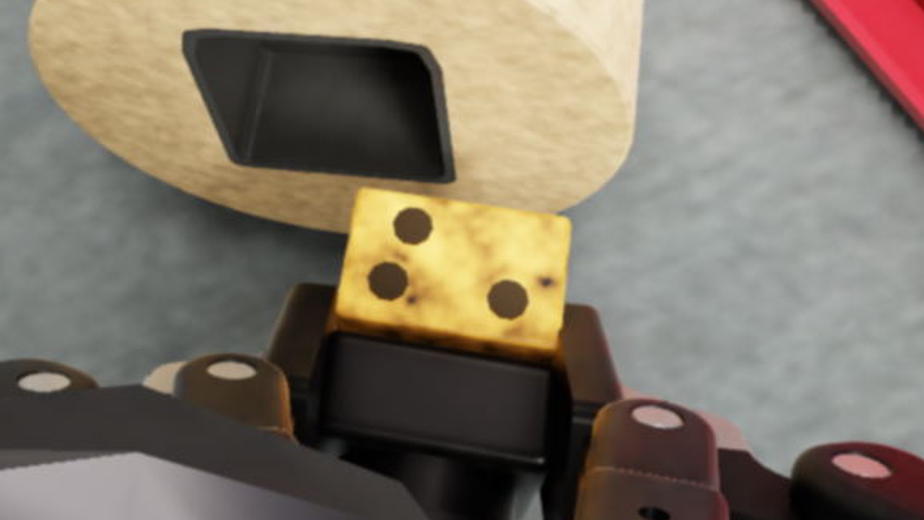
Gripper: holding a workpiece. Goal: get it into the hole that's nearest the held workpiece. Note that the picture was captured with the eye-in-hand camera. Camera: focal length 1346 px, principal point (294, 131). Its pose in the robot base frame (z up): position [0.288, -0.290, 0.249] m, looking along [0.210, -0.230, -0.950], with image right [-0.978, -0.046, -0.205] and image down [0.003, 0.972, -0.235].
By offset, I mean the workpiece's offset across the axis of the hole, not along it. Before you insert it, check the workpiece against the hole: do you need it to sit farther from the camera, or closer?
Farther
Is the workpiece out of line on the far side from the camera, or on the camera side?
On the camera side, 1.3 mm.
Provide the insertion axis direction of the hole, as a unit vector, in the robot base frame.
[-0.08, -0.96, -0.27]
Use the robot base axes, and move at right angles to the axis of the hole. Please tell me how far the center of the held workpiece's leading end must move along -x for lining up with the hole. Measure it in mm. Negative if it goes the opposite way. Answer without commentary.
-21.8
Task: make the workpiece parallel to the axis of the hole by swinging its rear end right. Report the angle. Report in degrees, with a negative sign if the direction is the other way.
0
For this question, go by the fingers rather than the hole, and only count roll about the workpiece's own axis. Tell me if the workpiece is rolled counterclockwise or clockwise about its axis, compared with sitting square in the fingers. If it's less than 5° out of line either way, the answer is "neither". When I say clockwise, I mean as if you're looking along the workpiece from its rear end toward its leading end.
neither
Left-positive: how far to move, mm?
22.1 mm
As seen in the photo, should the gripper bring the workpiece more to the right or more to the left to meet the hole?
It should bring it more to the left.
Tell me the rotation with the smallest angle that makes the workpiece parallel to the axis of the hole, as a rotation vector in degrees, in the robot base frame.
[0, 0, 0]
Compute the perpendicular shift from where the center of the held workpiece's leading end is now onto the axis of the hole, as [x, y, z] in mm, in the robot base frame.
[21.8, -2.5, 2.5]
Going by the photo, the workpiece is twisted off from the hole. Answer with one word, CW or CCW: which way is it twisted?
CW
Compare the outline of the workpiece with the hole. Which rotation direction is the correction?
Counterclockwise
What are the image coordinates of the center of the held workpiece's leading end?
(456, 249)
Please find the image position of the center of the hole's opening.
(323, 110)
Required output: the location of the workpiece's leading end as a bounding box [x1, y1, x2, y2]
[357, 183, 573, 307]
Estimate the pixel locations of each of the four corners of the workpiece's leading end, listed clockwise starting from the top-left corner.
(357, 183), (573, 214), (543, 307), (358, 278)
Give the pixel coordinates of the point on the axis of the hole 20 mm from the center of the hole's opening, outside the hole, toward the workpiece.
(300, 232)
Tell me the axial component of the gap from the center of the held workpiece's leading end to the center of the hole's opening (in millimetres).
19.1 mm
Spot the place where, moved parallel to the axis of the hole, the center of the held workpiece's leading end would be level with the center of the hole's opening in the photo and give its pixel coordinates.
(472, 131)
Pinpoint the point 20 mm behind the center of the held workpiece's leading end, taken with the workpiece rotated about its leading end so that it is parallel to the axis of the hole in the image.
(438, 386)
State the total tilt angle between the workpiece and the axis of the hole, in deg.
0°
